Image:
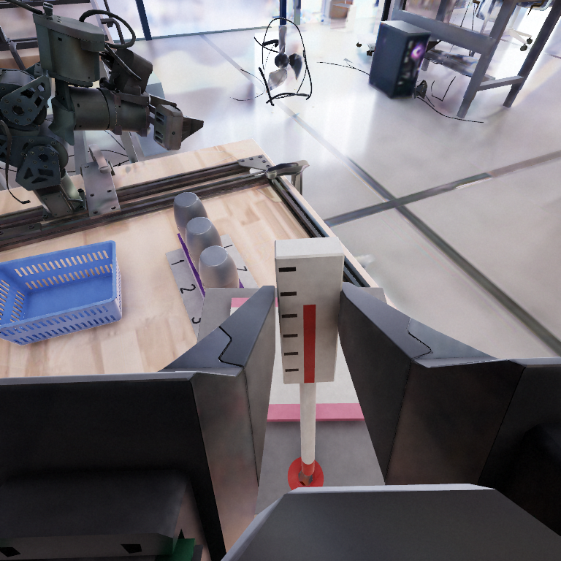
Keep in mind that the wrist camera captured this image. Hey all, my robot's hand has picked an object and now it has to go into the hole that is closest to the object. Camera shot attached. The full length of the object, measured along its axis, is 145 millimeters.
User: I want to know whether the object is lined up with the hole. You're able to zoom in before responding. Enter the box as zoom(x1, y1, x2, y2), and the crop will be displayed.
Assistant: zoom(260, 430, 360, 530)
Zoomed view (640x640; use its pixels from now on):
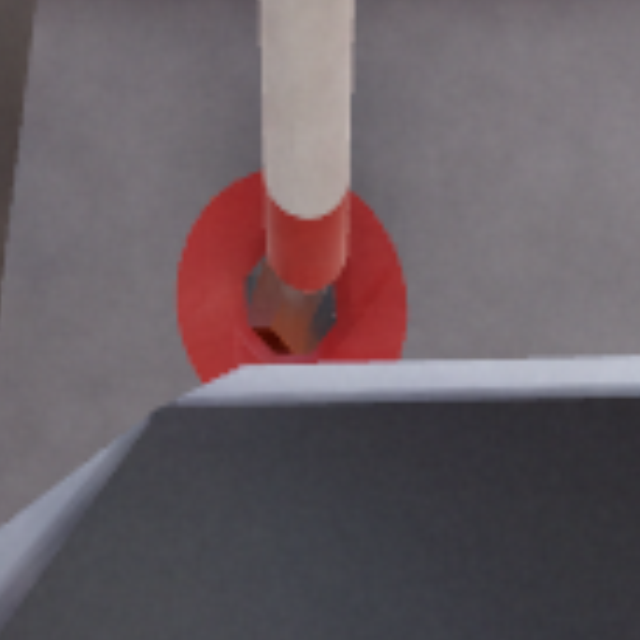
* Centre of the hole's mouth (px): [291, 297]
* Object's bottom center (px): [306, 268]
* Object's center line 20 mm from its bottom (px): [306, 155]
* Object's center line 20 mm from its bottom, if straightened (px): [326, 225]
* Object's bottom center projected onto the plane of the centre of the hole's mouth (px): [290, 302]

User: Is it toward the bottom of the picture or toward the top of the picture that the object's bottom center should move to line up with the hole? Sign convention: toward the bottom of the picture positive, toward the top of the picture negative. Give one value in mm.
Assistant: -0.4

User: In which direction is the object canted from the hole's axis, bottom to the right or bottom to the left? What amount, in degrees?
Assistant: 4 degrees right

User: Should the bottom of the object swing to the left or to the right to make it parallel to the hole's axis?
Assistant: Left

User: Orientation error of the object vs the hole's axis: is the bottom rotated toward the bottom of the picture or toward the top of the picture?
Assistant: Down

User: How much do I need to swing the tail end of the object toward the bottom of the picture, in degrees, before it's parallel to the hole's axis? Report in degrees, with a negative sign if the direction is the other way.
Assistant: 15

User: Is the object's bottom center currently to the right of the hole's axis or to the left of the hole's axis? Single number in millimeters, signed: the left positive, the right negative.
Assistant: 0.1
